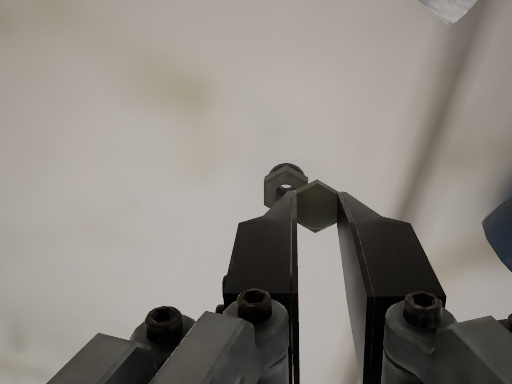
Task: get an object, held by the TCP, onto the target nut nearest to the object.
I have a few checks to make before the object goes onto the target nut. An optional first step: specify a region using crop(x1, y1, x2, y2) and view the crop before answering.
crop(220, 110, 410, 300)
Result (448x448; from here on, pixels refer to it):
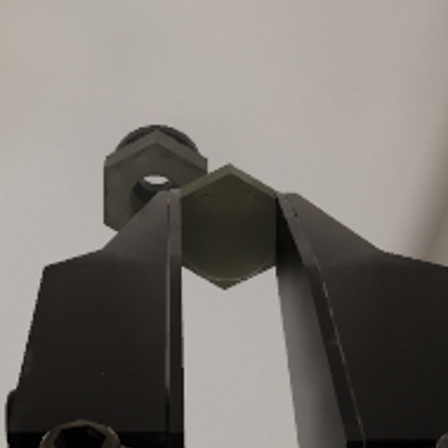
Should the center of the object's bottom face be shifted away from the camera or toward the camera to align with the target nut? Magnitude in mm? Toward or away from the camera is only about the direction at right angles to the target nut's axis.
4 mm away
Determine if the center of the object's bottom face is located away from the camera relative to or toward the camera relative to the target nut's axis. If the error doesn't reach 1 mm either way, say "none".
toward
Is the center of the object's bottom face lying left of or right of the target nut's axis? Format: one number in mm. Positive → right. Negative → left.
+9
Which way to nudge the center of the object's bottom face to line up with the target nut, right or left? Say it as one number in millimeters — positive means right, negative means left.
-9
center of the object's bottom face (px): (225, 219)
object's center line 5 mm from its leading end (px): (228, 236)
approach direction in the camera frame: [0.09, -0.38, 0.92]
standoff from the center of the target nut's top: 14 mm
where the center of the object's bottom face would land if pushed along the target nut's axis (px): (223, 175)
